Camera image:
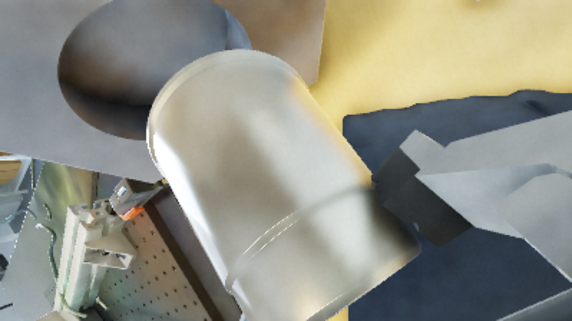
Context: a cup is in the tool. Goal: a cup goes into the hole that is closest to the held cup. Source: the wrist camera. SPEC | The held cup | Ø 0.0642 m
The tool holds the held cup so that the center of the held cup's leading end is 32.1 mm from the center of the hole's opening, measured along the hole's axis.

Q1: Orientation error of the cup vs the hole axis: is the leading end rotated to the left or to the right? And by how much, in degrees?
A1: 2° right
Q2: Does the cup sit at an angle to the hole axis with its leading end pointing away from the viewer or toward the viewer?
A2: Away
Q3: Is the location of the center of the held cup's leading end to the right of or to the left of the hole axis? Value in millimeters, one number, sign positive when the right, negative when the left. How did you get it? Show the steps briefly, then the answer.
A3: Leading end at x=244, y=140, hole at x=179, y=86
Gap along the axis ≈ 32.1 mm
Pushed straight in, it lands at x=200, y=74
Its miss has a component of 24.7 px to the right
Scale that way ≈ 2.52 px/mm
Offset = 24.7 / 2.52 = 9.8 mm
So: +9.8
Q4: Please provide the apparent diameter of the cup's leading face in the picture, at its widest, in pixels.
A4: 169
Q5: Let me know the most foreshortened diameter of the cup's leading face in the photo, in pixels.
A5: 142
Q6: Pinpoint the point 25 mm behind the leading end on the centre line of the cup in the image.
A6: x=272, y=183
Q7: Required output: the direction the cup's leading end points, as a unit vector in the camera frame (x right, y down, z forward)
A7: [-0.53, -0.74, 0.42]
